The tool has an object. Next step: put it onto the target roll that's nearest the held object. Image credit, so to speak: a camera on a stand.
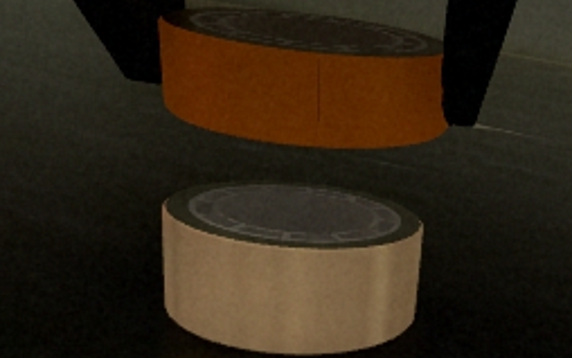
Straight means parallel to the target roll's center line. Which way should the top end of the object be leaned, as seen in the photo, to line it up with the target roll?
Right
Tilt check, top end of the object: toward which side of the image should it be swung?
Right
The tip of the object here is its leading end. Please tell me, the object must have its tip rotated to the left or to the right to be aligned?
To the left.
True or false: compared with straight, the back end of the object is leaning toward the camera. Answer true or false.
true
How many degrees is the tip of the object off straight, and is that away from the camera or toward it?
4°, away from the camera
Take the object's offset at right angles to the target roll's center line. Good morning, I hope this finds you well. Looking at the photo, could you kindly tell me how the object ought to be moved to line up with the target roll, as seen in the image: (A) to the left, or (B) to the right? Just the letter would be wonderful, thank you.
A
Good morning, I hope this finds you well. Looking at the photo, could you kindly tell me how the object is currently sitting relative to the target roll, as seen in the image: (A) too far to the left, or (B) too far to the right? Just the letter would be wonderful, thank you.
B
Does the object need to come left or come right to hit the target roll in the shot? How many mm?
Left, 2 mm
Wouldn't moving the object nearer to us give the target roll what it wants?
No
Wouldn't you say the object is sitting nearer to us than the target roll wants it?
Yes
